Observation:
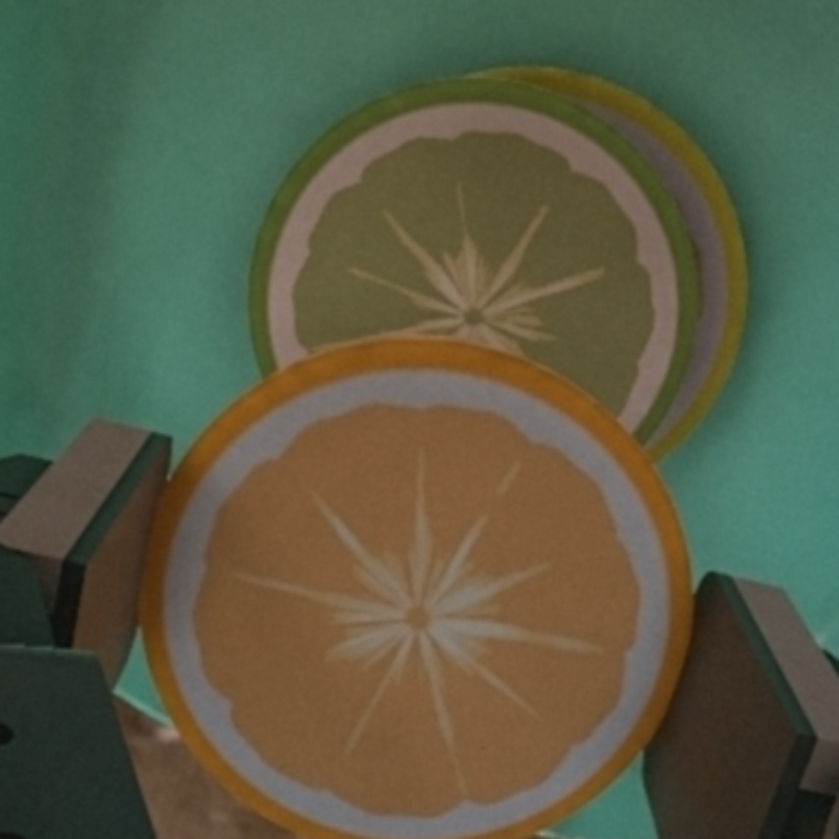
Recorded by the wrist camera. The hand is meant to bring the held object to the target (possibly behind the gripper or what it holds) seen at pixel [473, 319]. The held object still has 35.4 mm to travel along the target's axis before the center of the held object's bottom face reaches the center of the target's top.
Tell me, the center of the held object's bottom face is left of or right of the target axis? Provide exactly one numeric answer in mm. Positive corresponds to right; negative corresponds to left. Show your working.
Leading end at (418, 588), target at (473, 319)
Gap along the axis ≈ 35.4 mm
Pushed straight on, it lands at (425, 457)
Its miss has a component of 44.6 px left
Scale that way ≈ 8.8 px/mm
Offset = 44.6 / 8.8 = 5.1 mm
Final answer: -5.1

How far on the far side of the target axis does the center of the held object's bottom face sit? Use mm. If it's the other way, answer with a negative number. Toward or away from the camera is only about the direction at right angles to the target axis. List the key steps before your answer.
Leading end at (418, 588), target at (473, 319)
Gap along the axis ≈ 35.4 mm
Pushed straight on, it lands at (425, 457)
Its miss has a component of 139.8 px away from the camera
Scale that way ≈ 8.49 px/mm
Offset = 139.8 / 8.49 = 16.5 mm
Final answer: 16.5

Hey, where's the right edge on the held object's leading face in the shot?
(671, 591)

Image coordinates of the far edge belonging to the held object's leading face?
(415, 813)

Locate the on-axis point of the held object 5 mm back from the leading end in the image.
(418, 606)

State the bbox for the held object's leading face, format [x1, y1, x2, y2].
[159, 332, 670, 813]

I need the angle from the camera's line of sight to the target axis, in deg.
15 degrees

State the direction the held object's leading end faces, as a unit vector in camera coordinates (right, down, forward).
[-0.05, -0.38, 0.92]

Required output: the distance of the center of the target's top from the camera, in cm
17.2 cm

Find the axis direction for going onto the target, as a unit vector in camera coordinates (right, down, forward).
[-0.02, -0.47, 0.88]

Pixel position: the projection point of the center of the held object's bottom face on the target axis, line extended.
(476, 424)

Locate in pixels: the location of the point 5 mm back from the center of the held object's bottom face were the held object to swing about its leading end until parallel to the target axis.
(417, 611)
